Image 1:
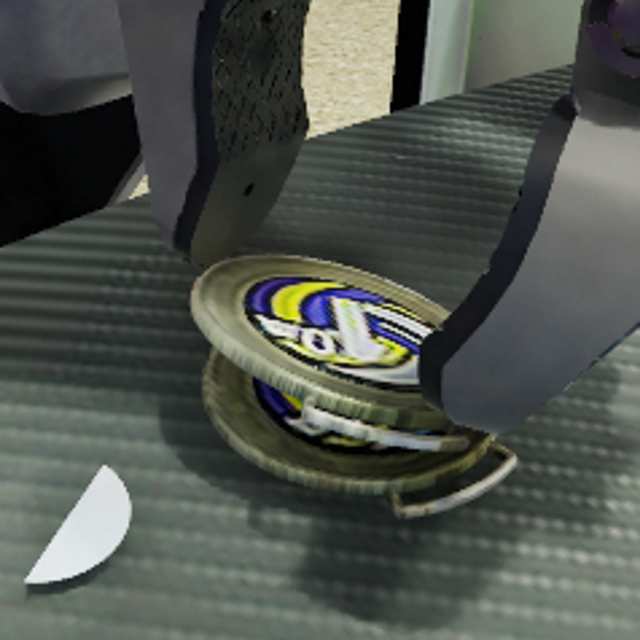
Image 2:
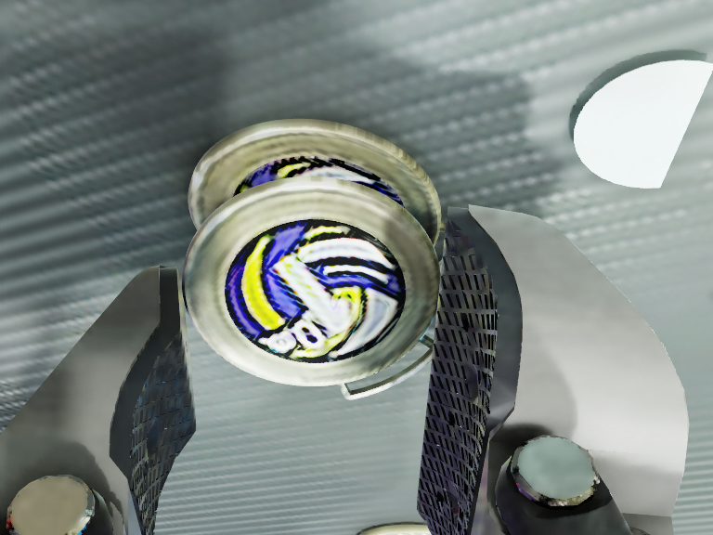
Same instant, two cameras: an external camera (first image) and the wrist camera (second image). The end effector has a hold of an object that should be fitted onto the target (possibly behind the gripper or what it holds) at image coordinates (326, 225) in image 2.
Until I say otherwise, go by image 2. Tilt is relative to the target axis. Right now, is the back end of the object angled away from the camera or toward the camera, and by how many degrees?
Toward the camera, 17 degrees
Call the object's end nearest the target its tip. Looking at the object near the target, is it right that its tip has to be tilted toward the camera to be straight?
Yes
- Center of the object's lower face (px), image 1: (351,348)
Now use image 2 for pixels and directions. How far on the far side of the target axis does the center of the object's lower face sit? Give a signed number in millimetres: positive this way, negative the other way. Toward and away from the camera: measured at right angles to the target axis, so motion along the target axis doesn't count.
5.3
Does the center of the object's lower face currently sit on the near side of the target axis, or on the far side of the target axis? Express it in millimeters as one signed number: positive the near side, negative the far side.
-5.3
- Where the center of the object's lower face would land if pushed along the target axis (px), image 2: (327,247)
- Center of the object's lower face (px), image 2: (321,295)
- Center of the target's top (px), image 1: (364,386)
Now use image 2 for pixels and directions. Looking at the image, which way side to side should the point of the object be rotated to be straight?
Right
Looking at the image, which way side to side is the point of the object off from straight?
Left
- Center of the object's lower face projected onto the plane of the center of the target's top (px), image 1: (345,409)
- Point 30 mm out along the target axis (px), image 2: (304,393)
